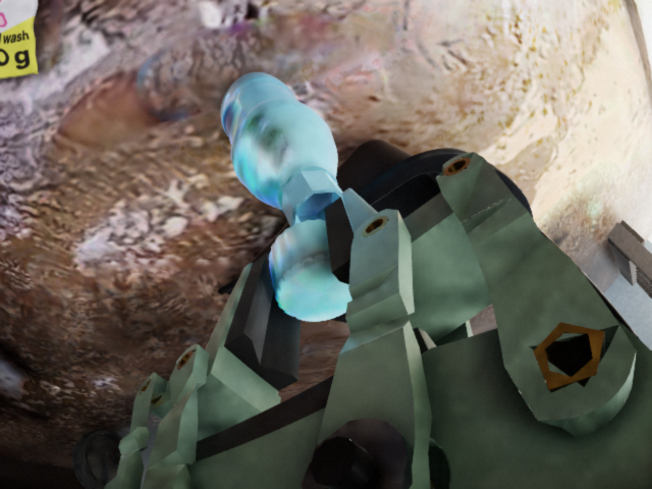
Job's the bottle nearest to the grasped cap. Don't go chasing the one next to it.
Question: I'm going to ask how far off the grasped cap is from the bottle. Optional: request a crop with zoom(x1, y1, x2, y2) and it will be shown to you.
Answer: zoom(200, 150, 380, 330)
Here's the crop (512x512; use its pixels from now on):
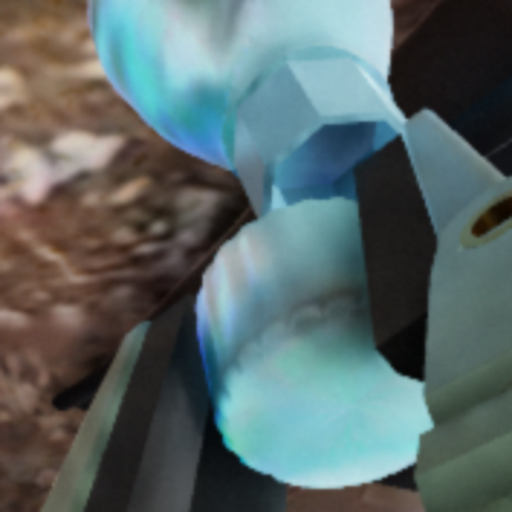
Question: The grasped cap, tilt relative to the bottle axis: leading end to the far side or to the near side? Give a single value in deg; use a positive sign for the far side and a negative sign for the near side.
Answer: 7
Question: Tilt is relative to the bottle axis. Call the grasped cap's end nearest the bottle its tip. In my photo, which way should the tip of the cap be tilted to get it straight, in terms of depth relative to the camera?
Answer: Toward the camera
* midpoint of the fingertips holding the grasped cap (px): (319, 293)
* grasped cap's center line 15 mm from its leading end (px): (342, 378)
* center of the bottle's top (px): (345, 187)
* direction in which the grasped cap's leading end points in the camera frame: [-0.23, -0.59, 0.77]
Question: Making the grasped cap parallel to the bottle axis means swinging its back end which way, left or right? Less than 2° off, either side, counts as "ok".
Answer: right
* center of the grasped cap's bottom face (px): (317, 299)
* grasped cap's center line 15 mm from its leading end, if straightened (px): (356, 382)
